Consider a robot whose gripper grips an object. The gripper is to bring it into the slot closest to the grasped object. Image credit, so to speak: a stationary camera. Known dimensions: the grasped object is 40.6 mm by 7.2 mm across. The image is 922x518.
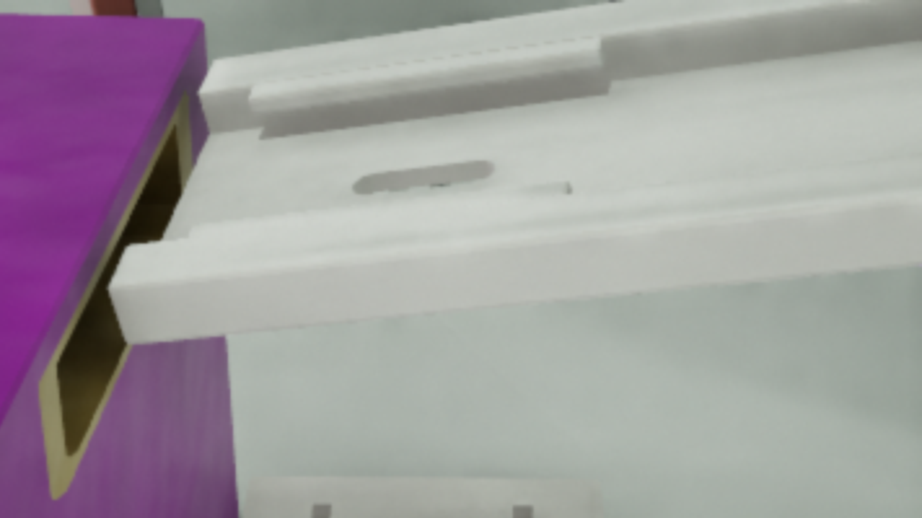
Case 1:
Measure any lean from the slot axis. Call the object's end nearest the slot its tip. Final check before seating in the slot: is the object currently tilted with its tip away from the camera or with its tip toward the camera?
It is tilted with its tip 7° away from the camera.
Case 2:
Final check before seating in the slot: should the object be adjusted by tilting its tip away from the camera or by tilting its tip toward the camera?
It should be adjusted by tilting its tip 7° toward the camera.
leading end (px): (172, 195)
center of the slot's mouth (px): (125, 286)
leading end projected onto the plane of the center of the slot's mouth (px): (139, 194)
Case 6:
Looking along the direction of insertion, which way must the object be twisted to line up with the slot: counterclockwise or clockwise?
clockwise
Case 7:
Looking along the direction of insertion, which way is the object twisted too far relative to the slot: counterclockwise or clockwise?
counterclockwise
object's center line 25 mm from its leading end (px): (438, 162)
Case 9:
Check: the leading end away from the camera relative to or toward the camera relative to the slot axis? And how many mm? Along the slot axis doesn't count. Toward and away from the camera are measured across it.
away, 4 mm
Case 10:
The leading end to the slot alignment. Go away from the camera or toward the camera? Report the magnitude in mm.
toward, 4 mm
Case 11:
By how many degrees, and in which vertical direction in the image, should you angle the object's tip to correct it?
9° up
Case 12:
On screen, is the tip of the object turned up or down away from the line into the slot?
down
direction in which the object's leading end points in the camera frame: [-0.92, 0.08, 0.38]
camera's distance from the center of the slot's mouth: 23.1 cm
